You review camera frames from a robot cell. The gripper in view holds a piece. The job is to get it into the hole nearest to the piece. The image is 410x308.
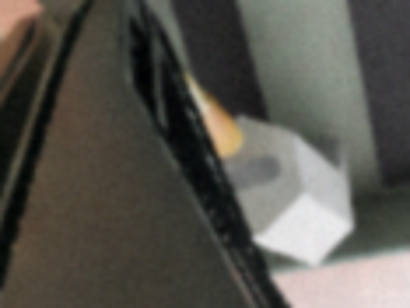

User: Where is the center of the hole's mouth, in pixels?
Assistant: [248, 174]

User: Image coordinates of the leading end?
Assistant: [216, 150]

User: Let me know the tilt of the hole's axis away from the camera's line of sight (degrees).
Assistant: 21°

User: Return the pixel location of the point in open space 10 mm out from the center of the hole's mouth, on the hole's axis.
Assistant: [228, 161]

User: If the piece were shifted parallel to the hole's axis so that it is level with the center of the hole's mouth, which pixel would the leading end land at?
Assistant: [218, 152]

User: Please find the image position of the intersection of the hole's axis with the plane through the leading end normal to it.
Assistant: [246, 172]

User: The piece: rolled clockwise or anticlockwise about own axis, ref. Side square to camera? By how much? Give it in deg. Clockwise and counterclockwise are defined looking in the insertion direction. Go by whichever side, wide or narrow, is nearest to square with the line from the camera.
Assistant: Clockwise, 27°

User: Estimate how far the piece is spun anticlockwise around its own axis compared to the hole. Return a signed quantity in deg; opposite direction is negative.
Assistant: 7

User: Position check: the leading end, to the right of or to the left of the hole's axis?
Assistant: Left

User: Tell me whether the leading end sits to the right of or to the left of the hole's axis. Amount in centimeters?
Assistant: Left, 0.5 cm

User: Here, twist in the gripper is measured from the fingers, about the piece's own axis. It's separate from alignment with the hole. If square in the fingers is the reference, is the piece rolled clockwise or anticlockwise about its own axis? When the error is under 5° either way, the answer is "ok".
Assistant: ok

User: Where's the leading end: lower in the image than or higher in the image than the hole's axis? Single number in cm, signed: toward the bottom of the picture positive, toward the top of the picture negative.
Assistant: -0.4

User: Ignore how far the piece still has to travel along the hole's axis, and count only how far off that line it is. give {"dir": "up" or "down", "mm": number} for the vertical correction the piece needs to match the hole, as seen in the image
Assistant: {"dir": "down", "mm": 4}

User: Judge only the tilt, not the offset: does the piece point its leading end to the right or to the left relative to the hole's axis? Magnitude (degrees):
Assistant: Can't tell exactly from this view: probably between 19° left and 18° right. I'd look again from closer, or from another side.

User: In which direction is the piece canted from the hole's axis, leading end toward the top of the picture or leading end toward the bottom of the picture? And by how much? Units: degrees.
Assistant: Hard to tell from this view: somewhere between 11° up and 25° down. I'd look again from closer, or from another side.

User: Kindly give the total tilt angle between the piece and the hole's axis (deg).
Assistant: 13°
